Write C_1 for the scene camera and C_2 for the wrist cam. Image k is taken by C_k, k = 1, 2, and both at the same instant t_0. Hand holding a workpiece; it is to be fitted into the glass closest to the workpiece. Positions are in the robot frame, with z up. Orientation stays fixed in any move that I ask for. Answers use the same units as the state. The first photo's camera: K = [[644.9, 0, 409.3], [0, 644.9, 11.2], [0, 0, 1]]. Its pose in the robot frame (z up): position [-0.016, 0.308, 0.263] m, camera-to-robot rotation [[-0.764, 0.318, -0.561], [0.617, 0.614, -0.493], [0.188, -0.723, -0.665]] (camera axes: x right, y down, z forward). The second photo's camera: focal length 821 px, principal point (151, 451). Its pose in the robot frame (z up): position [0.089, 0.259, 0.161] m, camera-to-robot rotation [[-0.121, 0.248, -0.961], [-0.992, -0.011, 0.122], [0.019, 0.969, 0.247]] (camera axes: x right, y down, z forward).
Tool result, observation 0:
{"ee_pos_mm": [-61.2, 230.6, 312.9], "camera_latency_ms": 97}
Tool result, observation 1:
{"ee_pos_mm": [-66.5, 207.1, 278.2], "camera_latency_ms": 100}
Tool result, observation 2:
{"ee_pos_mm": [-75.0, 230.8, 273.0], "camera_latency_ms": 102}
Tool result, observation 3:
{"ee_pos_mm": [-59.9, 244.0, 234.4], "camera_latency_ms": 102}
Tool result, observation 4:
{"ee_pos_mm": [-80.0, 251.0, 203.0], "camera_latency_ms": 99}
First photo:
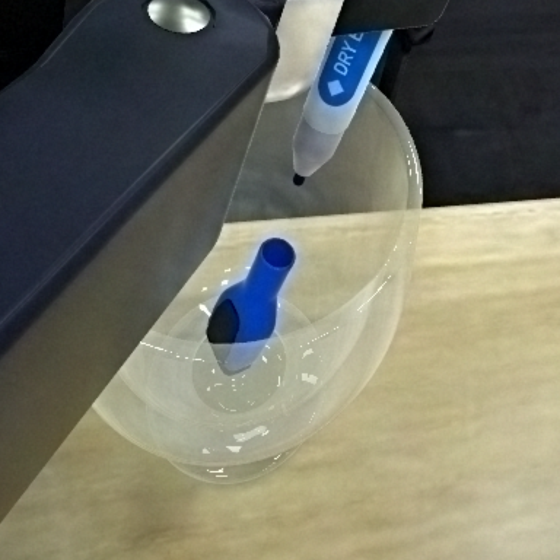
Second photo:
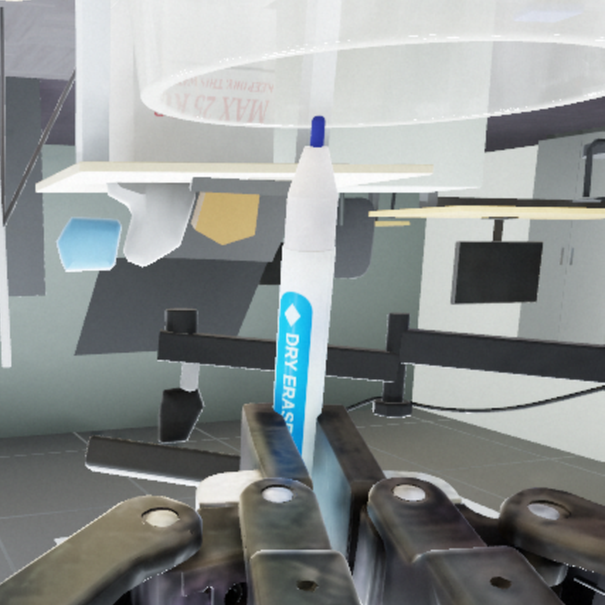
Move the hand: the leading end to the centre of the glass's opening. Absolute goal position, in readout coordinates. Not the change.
[-73.4, 241.3, 201.3]

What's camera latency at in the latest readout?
99 ms
